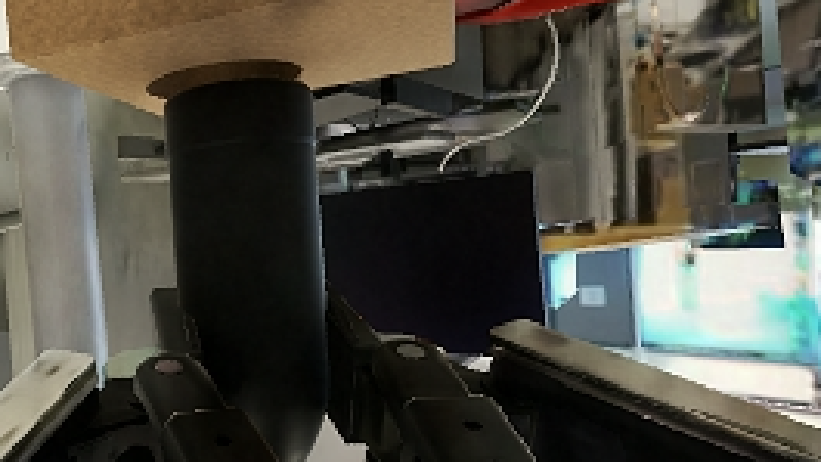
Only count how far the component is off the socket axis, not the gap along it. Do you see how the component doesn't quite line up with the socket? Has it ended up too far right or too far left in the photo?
It's ended up too far right.

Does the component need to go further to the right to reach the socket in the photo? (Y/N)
N
